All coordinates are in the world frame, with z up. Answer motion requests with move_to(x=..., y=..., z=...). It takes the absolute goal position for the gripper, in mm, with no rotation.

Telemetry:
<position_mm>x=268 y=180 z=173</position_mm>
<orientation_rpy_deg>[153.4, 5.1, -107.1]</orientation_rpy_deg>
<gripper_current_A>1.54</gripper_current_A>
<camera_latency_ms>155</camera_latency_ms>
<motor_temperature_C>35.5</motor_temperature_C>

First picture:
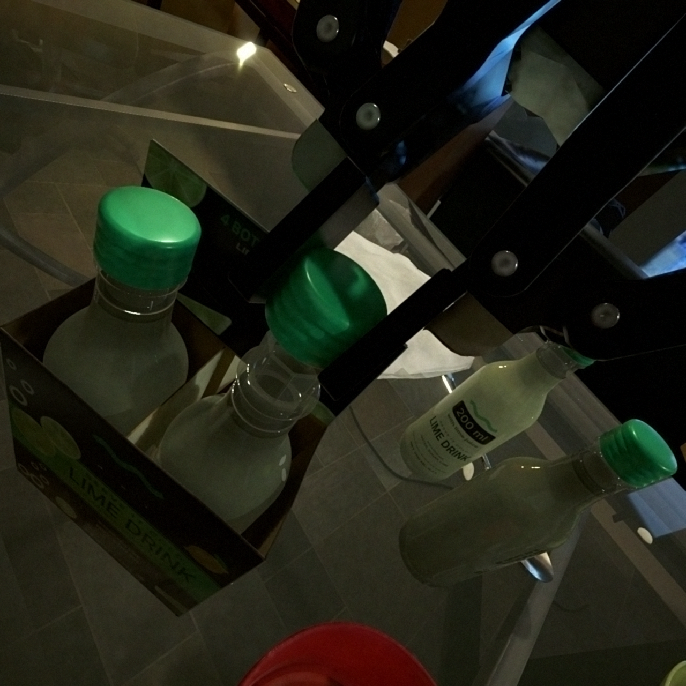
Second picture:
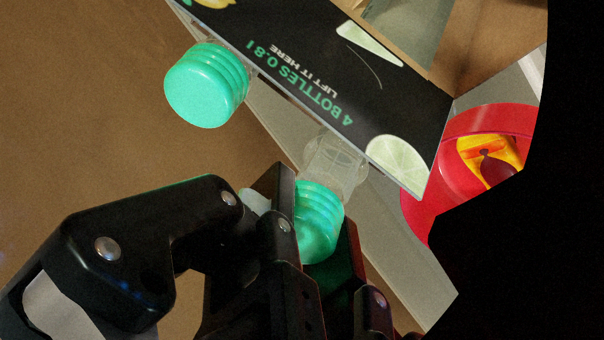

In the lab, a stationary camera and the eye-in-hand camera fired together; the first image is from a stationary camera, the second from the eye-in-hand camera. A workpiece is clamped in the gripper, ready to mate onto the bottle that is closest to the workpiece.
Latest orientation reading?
[153.4, 5.1, -107.1]
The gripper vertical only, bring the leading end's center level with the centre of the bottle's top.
move_to(x=268, y=180, z=165)
